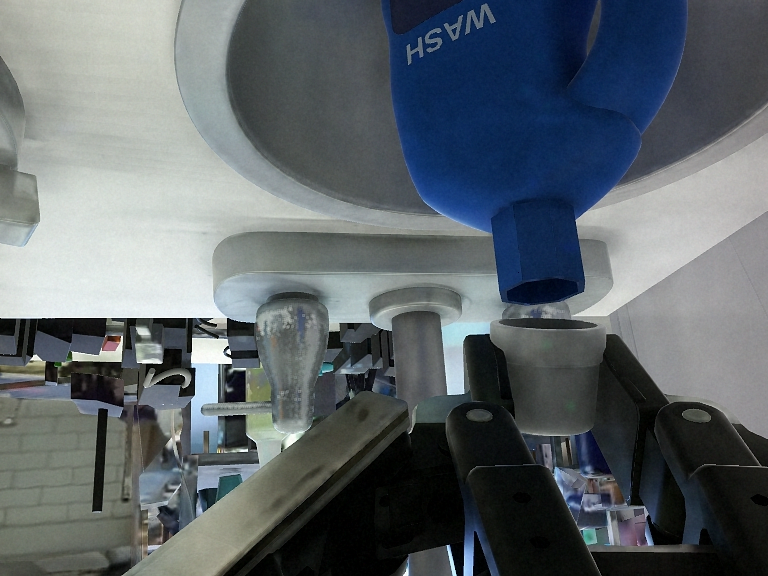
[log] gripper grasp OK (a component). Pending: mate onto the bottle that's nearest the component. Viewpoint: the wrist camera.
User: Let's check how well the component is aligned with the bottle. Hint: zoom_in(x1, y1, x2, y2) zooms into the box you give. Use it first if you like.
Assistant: zoom_in(460, 230, 710, 480)
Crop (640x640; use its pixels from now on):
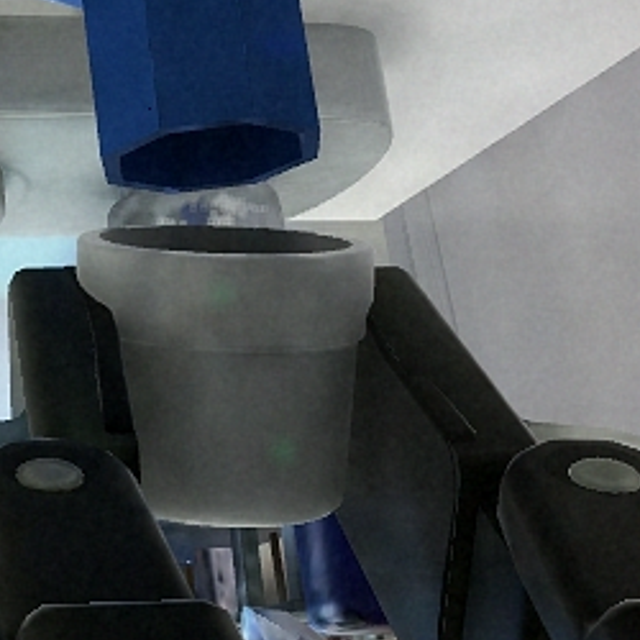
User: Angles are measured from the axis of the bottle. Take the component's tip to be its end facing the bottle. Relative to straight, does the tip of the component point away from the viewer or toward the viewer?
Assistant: toward
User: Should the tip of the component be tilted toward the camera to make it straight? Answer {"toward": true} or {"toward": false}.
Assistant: {"toward": false}
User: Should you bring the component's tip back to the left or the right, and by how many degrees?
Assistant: The left, 10°
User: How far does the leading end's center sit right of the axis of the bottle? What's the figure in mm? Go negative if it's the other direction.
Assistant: 0
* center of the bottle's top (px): (211, 158)
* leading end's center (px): (223, 239)
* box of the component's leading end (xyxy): [76, 224, 375, 257]
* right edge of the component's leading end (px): (374, 244)
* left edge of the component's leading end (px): (76, 234)
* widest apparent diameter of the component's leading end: 299 px
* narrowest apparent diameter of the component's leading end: 32 px
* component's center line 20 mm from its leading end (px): (218, 465)
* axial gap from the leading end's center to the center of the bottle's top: 8 mm
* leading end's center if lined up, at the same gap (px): (223, 239)
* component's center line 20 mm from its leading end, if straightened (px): (257, 467)
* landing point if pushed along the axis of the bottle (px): (211, 158)
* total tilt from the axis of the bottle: 24 degrees
